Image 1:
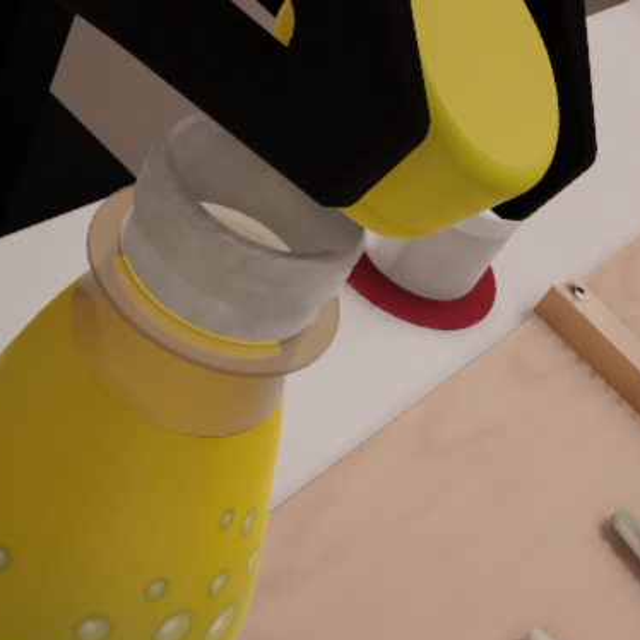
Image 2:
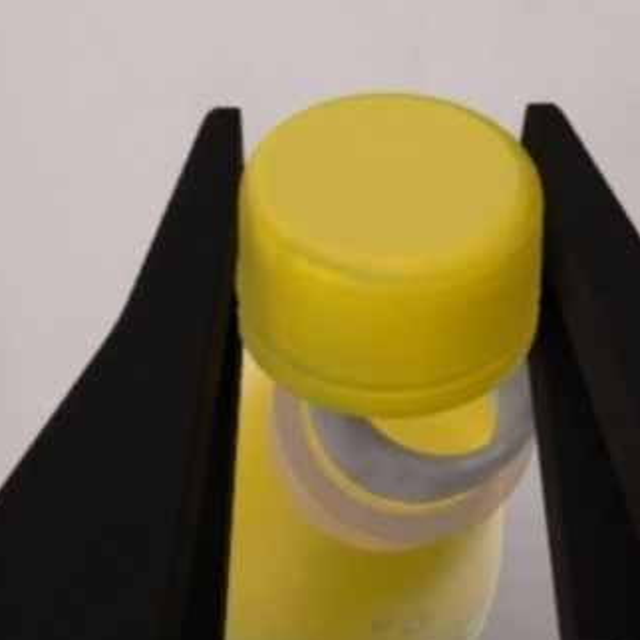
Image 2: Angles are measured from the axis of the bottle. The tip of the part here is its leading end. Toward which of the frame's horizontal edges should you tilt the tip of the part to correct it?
Toward the top edge
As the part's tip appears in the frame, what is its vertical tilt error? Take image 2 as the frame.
Tip tilted down
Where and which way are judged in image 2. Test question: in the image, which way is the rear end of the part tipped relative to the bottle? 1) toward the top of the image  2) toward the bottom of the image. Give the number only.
1
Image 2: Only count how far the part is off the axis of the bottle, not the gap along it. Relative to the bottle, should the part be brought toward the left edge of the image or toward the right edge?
It should be brought toward the right edge.
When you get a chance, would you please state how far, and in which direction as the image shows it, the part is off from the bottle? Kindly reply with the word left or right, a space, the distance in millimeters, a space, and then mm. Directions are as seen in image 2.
left 8.4 mm
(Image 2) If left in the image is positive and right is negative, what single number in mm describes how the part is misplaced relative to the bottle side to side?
+8.4 mm
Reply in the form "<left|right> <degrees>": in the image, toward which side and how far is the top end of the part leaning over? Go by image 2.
left 9
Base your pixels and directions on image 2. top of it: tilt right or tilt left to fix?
right
